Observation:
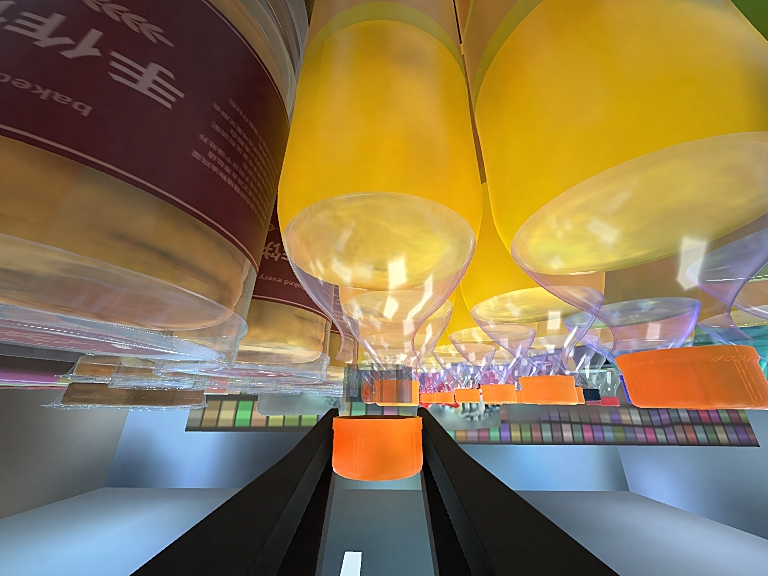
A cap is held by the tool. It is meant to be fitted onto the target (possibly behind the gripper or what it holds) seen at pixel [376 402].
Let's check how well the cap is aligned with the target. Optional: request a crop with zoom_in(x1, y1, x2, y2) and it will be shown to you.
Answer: zoom_in(330, 380, 470, 520)
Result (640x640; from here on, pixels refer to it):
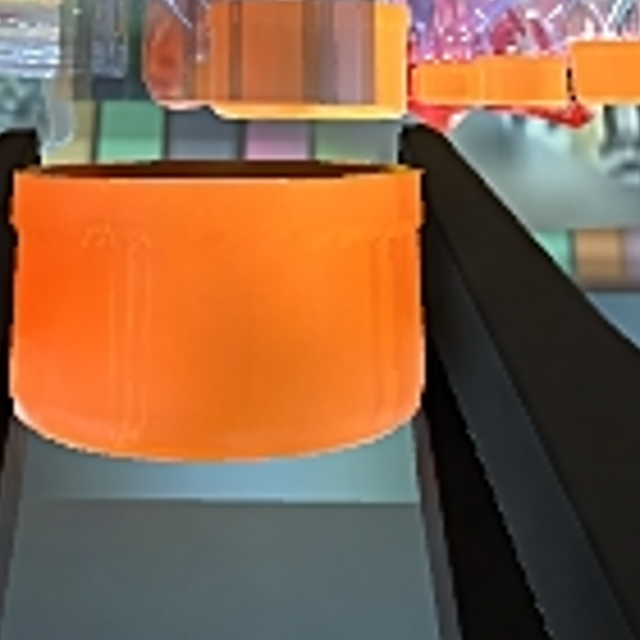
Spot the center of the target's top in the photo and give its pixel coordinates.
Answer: [213, 103]
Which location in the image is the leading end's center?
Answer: [218, 168]
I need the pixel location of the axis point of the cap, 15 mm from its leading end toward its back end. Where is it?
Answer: [217, 394]
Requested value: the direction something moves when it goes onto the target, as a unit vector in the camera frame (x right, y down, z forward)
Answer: [0.01, -0.92, 0.38]
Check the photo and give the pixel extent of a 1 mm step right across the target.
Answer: 12.4
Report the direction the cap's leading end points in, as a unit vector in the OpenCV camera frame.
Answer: [0.00, -0.92, 0.38]
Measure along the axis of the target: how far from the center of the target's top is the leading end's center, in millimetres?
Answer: 4.7 mm
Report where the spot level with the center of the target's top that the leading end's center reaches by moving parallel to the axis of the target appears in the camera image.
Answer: [219, 103]
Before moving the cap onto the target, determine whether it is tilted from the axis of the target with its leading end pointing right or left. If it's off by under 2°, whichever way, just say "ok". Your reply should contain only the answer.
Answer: ok
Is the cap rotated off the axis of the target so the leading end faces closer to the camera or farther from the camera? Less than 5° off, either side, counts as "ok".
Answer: ok
